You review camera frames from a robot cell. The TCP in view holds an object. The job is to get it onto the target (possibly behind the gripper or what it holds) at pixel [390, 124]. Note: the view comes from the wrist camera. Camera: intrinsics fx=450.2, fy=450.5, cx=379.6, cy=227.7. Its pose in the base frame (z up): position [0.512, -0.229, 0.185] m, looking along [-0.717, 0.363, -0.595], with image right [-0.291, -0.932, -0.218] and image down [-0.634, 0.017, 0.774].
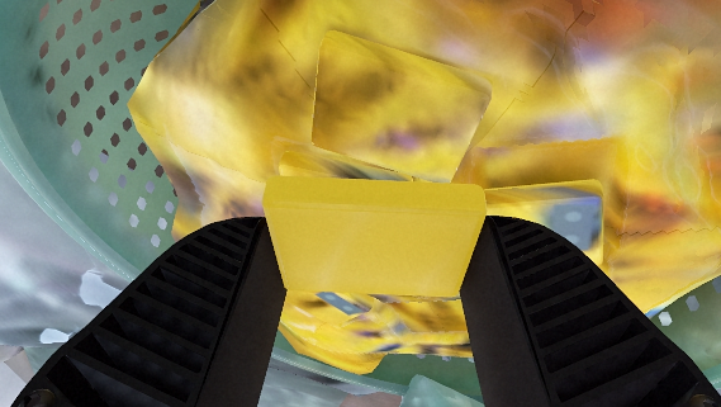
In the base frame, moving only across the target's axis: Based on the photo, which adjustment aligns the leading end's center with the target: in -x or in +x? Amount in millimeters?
+x, 4 mm

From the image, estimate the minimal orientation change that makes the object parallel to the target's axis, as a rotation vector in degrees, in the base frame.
[-10, 4, 0]

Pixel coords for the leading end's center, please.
[373, 229]

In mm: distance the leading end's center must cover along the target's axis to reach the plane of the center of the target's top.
30 mm

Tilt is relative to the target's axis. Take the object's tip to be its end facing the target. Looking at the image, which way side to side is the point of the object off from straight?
Left

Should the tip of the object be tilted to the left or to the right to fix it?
The tip should be tilted to the right.

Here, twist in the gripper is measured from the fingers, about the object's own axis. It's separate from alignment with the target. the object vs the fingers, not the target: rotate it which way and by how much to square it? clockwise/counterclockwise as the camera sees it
counterclockwise, 2°

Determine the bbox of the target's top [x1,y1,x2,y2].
[308, 41, 494, 189]

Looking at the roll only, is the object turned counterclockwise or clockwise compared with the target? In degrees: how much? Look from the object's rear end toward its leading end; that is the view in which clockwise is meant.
Counterclockwise, 9 degrees

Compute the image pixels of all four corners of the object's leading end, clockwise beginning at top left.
[265, 171], [486, 181], [456, 273], [287, 266]

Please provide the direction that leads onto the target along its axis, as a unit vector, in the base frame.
[0.00, 0.00, -1.00]

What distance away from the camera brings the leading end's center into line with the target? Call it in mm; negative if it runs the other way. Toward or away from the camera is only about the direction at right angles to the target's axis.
-2

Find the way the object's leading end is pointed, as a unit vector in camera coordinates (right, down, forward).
[0.03, -0.80, 0.61]
